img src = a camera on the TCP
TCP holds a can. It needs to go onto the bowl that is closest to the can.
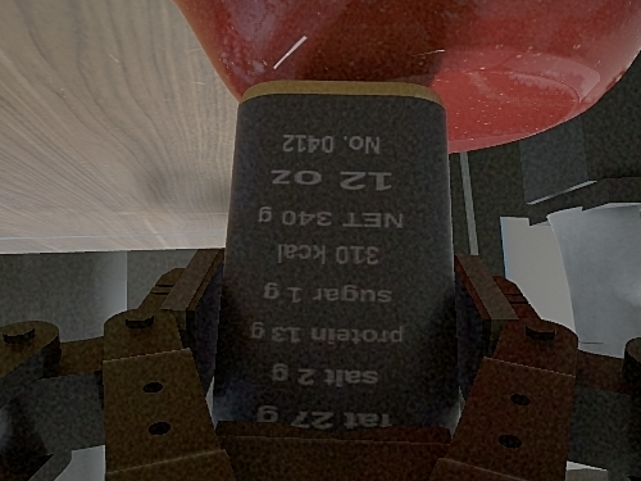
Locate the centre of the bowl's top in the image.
(427, 123)
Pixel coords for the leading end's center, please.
(338, 144)
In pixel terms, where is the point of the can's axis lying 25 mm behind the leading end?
(336, 232)
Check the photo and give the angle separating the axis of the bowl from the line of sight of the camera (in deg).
74.4
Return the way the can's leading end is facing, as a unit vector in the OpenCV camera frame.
[0.03, -0.97, 0.22]
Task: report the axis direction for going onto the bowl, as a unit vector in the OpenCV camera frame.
[-0.04, -0.98, 0.17]
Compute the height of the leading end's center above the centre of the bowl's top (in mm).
7.9
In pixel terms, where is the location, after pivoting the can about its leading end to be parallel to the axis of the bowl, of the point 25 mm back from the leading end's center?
(343, 232)
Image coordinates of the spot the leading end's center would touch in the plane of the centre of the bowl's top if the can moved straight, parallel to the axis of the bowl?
(337, 117)
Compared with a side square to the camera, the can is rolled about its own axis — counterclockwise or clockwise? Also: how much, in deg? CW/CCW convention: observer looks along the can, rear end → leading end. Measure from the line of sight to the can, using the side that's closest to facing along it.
0.8° clockwise
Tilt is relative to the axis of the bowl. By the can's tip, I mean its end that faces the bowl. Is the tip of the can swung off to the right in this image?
Yes.
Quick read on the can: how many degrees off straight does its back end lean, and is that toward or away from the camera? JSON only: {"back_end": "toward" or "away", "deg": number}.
{"back_end": "toward", "deg": 3.4}
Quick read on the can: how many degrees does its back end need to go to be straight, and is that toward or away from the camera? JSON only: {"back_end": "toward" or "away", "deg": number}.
{"back_end": "away", "deg": 3.4}
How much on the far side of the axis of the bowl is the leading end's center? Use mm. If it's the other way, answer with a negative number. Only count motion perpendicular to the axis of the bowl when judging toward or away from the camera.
-13.4
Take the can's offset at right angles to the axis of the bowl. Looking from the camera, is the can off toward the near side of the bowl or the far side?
Near side
